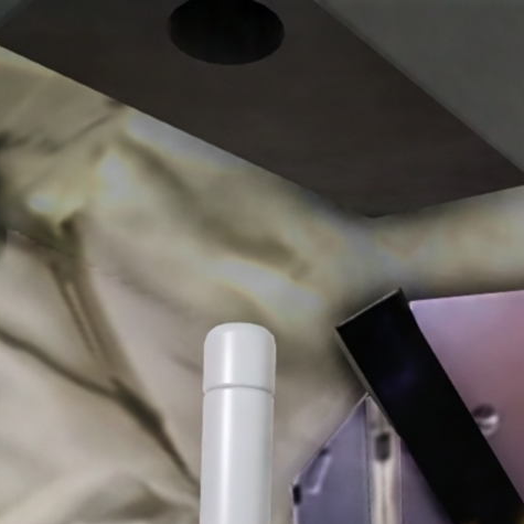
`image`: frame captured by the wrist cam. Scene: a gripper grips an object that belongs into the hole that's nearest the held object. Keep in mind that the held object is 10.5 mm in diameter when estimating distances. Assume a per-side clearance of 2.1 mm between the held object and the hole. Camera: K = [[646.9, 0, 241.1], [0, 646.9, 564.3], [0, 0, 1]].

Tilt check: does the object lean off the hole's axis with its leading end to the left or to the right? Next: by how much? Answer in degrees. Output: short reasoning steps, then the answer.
Leading end at (240, 331)
20 mm back along its center line: (236, 466)
If it were straight, that would be at (236, 467)
The difference has a component of 0.8 px to the left
At about 6.58 px/mm, that's 0.8 / 6.58 = 0.1 mm
Its back end leans asin(0.1 / 20) = 0° that way
Final answer: 0°

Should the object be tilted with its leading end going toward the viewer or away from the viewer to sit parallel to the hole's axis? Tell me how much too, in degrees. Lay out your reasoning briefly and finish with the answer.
If it were straight, the object would be seen about 82° from end-on
It's seen about 70° from end-on
Its back end leans 82 - 70 = 12° toward the viewer, so its leading end points away from the viewer
Final answer: 12° toward

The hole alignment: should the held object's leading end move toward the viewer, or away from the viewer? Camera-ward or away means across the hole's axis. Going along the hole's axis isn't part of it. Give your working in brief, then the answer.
Leading end at (240, 331), hole at (225, 33)
Gap along the axis ≈ 34.4 mm
Pushed straight in, it lands at (248, 68)
Its miss has a component of 33.9 px away from the viewer
Scale that way ≈ 4.3 px/mm
Offset = 33.9 / 4.3 = 7.9 mm
Final answer: toward

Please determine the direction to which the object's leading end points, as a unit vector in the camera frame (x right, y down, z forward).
[0.03, -1.00, 0.00]

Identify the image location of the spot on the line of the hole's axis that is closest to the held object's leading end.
(219, 322)

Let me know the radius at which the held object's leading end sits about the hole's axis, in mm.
8.5
